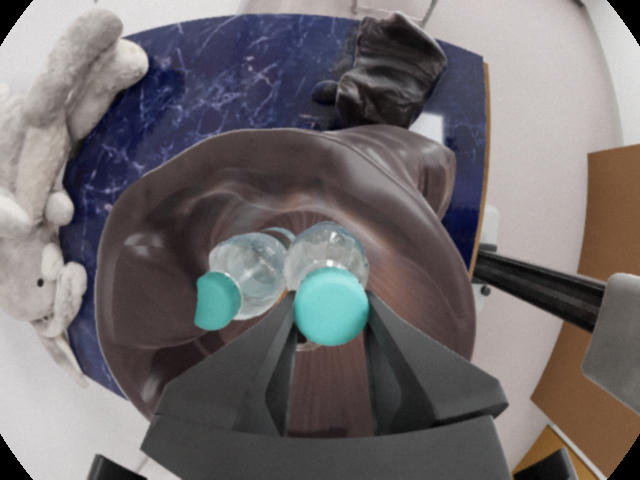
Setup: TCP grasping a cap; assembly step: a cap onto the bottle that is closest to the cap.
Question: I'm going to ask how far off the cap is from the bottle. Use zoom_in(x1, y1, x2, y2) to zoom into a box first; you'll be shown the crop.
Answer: zoom_in(260, 220, 400, 360)
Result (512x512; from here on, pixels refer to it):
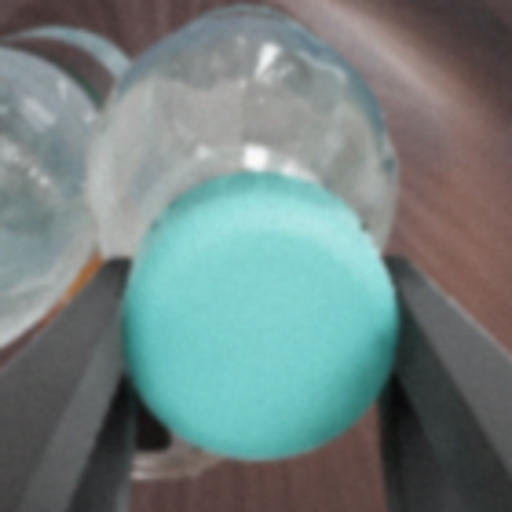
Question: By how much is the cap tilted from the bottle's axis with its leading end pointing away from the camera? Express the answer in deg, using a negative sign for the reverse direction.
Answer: 1
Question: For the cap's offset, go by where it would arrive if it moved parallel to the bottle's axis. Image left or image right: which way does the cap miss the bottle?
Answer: Image right
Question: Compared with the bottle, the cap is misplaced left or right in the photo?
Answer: Right
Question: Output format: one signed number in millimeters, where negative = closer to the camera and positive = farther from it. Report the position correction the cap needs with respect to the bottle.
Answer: 1.9
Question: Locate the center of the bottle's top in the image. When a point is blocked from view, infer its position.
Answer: (238, 249)
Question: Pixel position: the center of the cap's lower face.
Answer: (256, 295)
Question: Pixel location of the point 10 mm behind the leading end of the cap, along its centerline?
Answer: (259, 322)
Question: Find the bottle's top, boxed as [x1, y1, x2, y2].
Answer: [132, 144, 345, 347]
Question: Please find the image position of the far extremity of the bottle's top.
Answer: (239, 348)
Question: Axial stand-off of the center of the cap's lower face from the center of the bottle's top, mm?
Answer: 26.9 mm
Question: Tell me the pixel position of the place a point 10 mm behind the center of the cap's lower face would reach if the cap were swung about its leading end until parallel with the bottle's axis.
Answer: (257, 323)
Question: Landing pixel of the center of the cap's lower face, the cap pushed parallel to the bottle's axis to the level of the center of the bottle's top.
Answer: (255, 237)
